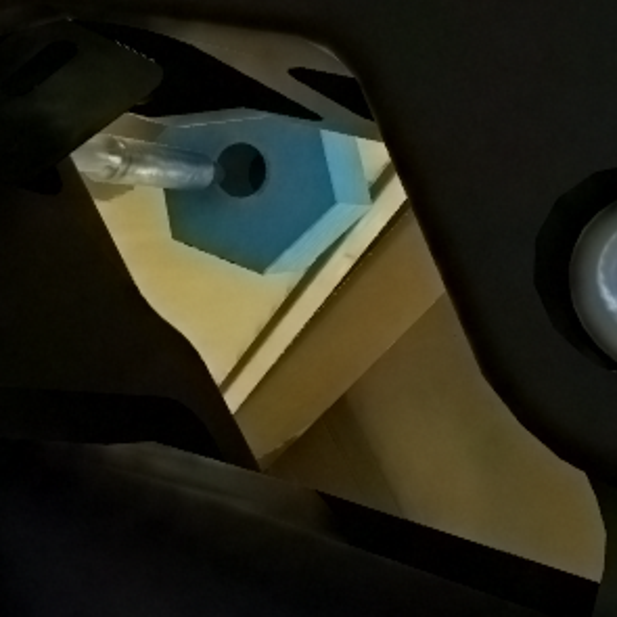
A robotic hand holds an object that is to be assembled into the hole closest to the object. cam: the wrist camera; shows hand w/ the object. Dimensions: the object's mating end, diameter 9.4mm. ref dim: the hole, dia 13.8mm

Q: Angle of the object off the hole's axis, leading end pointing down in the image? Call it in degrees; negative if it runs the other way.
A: 0

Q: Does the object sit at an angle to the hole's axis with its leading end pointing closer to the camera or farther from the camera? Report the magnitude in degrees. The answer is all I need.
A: Farther, 1°

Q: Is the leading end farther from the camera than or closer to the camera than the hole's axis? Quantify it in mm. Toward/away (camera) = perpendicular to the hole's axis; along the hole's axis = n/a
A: Farther, 4 mm

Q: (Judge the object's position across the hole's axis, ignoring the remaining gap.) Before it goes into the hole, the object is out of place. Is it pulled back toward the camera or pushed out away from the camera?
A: Pushed out

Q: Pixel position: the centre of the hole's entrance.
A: (240, 170)

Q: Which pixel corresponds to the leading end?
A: (222, 174)

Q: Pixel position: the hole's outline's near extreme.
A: (266, 173)

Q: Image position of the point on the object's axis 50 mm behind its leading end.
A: (125, 160)

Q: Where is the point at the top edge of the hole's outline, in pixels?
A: (243, 142)

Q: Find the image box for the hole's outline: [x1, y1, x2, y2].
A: [215, 142, 266, 197]

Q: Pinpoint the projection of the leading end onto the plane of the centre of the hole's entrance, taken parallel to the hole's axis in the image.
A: (224, 174)
